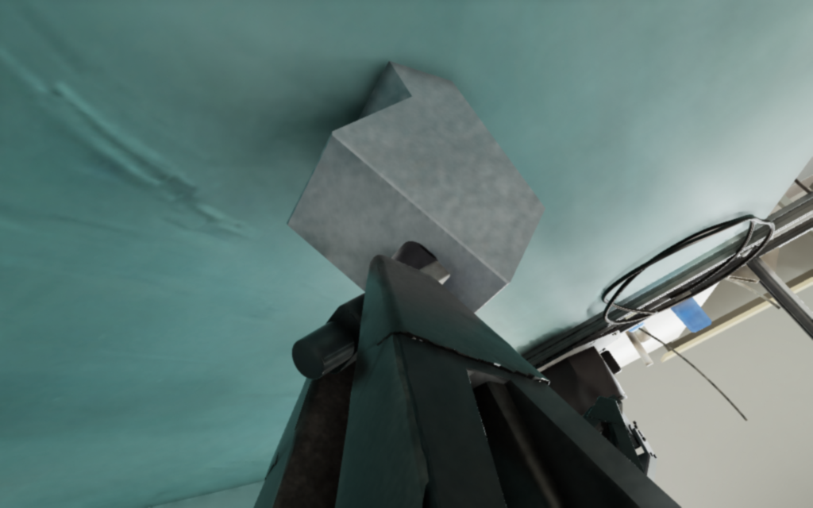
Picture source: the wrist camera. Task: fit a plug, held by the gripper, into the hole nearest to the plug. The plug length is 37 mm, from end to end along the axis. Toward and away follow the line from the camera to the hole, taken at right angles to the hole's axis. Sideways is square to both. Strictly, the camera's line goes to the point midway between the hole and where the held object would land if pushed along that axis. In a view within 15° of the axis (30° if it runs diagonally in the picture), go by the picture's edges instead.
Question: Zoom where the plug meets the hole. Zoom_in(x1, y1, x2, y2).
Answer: zoom_in(210, 90, 580, 460)
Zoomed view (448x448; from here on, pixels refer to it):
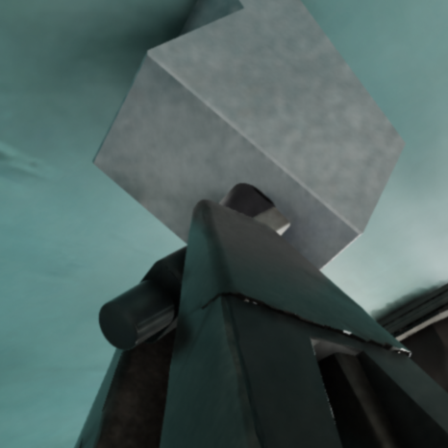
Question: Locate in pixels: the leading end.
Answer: [263, 236]
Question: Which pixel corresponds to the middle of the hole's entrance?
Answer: [239, 221]
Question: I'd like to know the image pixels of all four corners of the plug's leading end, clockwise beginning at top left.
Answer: [273, 205], [291, 223], [253, 265], [237, 247]
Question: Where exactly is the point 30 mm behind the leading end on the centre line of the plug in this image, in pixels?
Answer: [153, 304]
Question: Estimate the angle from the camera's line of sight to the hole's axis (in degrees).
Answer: 41°
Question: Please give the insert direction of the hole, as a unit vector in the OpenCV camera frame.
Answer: [0.43, -0.46, 0.78]
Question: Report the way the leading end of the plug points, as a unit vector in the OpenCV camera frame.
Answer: [0.52, -0.24, 0.82]
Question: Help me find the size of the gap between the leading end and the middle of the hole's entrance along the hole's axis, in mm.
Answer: 3 mm
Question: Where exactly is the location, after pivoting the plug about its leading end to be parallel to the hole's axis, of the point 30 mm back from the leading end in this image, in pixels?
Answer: [176, 350]
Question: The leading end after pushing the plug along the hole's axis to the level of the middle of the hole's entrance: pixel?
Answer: [269, 228]
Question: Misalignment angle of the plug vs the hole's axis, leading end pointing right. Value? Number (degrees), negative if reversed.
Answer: 12
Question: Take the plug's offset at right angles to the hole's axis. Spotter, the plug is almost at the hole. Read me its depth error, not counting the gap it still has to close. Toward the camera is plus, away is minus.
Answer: +3 mm
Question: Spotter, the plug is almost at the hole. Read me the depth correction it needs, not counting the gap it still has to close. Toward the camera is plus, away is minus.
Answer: -3 mm
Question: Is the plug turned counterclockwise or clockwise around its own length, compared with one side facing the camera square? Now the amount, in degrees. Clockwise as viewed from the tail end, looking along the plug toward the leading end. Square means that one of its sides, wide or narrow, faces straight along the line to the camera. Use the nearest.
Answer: Counterclockwise, 14°
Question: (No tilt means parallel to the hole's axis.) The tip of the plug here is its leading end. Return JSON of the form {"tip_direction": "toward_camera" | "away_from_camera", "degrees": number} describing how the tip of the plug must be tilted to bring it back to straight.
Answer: {"tip_direction": "toward_camera", "degrees": 7}
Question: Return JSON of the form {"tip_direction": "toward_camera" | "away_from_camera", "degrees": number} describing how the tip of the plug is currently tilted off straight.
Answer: {"tip_direction": "away_from_camera", "degrees": 7}
